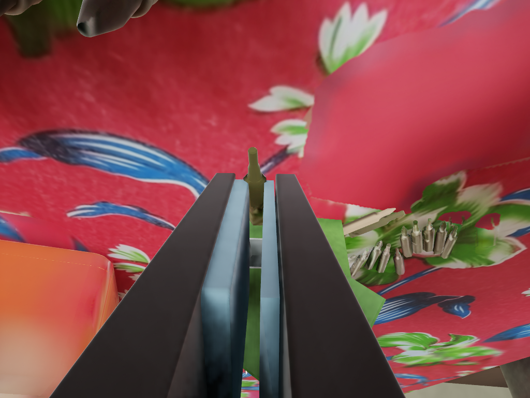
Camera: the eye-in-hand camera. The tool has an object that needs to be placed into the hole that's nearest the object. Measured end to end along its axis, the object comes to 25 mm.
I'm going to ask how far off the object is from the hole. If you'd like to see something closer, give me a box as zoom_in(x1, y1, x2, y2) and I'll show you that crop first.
zoom_in(190, 150, 350, 310)
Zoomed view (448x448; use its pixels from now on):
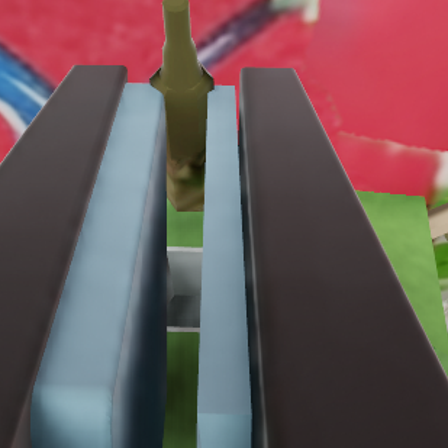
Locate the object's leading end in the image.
(191, 195)
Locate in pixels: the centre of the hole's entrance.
(192, 288)
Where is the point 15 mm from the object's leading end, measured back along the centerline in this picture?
(182, 92)
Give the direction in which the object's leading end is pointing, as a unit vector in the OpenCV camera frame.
[0.02, 0.57, 0.82]
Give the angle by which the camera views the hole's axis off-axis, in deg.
18
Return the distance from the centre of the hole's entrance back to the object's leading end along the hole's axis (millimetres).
14.9
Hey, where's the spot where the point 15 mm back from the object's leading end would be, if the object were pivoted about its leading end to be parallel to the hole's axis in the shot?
(182, 114)
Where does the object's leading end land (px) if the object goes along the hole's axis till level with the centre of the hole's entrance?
(196, 253)
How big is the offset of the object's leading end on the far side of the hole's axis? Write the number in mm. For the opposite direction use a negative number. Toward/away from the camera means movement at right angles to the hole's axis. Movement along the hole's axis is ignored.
3.7
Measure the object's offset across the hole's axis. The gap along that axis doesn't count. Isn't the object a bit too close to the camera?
No
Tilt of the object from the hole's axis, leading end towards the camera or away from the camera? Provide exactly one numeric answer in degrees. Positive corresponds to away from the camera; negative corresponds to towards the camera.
-8
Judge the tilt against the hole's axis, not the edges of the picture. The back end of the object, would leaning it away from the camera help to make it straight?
No
